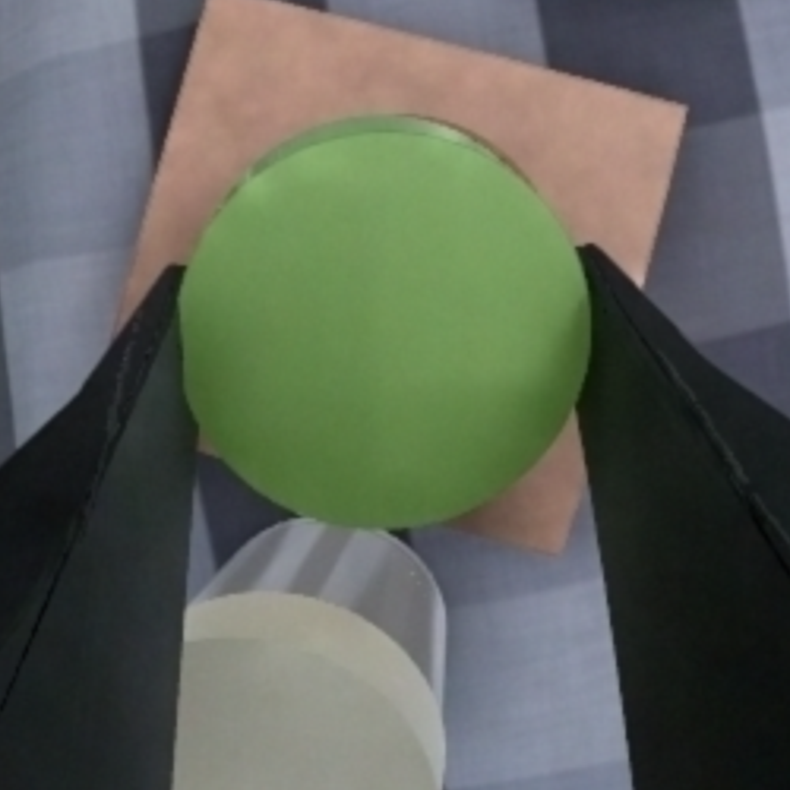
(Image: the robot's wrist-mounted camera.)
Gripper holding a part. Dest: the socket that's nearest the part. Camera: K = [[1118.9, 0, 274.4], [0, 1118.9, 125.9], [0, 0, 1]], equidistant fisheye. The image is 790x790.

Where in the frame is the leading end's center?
(378, 296)

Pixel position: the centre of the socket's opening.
(398, 274)

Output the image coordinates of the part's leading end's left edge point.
(197, 300)

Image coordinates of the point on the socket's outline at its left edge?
(240, 274)

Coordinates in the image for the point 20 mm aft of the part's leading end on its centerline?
(384, 337)

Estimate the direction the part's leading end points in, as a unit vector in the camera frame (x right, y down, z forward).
[0.06, -0.10, 0.99]

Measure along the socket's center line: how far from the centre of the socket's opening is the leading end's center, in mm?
Unclear when looking along the axis: probably 22 to 42 mm. A side view would help.

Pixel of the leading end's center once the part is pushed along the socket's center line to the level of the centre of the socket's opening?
(397, 287)

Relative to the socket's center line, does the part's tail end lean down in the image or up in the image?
down

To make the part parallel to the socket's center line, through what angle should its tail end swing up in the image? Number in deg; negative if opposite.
+12

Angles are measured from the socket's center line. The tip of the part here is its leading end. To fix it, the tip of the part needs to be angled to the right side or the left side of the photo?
It needs to be angled to the right side.

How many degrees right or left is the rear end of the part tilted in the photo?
7° right.

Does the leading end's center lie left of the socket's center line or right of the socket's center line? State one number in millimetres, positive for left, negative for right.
+0.2

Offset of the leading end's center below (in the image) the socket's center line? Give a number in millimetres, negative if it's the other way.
+2.2

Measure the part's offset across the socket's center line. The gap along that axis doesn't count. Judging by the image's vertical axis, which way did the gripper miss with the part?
Down

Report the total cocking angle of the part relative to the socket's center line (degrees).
14°
